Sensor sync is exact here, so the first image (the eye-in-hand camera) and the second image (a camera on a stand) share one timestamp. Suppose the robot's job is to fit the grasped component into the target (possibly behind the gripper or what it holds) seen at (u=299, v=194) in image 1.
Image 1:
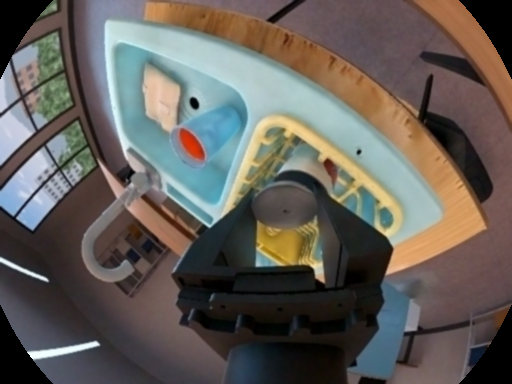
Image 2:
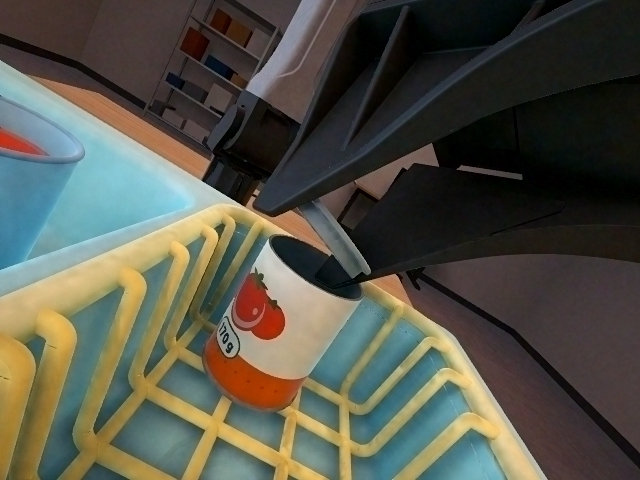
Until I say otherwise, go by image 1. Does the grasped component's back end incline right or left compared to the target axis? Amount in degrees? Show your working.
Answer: Leading end at [284, 202]
10 mm back along its center line: [285, 213]
If it were straight, that would be at [279, 212]
The difference has a component of 5.7 px right
At about 1.48 px/mm, that's 5.7 / 1.48 = 3.9 mm
Its back end leans asin(3.9 / 10) = 23° that way, so its leading end points left
So: 23° right
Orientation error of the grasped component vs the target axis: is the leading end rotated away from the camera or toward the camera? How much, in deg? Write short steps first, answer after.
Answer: Leading end at [284, 202]
10 mm back along its center line: [285, 213]
If it were straight, that would be at [279, 212]
The difference has a component of 1.1 px toward the camera
At about 0.87 px/mm, that's 1.1 / 0.87 = 1.3 mm
Its back end leans asin(1.3 / 10) = 7° that way, so its leading end points away from the camera
So: 7° away
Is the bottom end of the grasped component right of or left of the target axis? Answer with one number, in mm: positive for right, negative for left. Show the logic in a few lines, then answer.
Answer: Leading end at [284, 202], target at [299, 194]
Gap along the axis ≈ 11.7 mm
Pushed straight in, it lands at [290, 192]
Its miss has a component of 9.0 px left
Scale that way ≈ 1.35 px/mm
Offset = 9.0 / 1.35 = 6.7 mm
So: -6.7
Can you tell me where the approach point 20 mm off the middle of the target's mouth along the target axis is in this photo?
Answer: [289, 213]
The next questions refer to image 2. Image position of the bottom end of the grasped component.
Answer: [318, 235]
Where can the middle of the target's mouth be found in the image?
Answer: [317, 265]
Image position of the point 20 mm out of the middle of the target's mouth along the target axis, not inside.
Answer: [343, 224]
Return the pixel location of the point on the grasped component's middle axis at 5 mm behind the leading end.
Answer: [329, 227]
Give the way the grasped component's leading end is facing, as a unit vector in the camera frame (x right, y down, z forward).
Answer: [-0.79, 0.61, 0.00]
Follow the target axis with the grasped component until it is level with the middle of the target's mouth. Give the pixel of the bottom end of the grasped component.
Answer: [303, 260]
